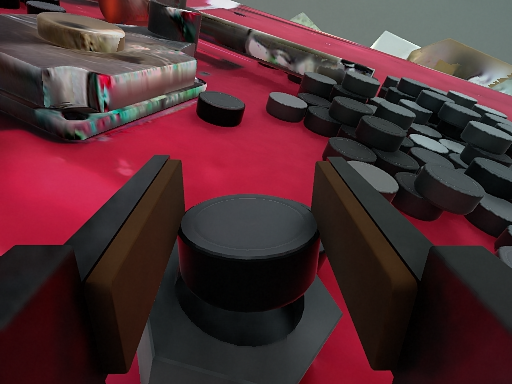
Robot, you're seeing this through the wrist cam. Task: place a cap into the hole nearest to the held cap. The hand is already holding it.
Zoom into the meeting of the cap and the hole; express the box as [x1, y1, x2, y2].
[120, 144, 360, 384]
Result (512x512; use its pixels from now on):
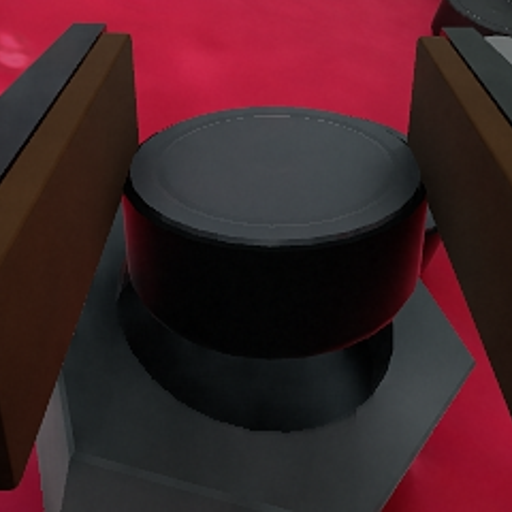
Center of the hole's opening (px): x=259, y=298
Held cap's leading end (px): x=274, y=263
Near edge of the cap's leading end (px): x=233, y=361
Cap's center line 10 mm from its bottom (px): x=275, y=191
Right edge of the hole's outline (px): x=393, y=348
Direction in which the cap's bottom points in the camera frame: [-0.02, 0.93, 0.37]
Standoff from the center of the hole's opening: 0.6 cm
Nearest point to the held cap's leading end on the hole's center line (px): x=271, y=264
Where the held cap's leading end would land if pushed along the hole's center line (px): x=262, y=297
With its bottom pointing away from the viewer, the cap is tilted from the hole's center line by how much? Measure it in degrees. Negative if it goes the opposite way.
-8
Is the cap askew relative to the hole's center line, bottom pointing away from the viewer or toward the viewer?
Toward
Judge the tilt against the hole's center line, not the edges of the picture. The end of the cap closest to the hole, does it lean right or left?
It leans right.
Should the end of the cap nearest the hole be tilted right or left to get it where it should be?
left
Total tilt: 18 degrees
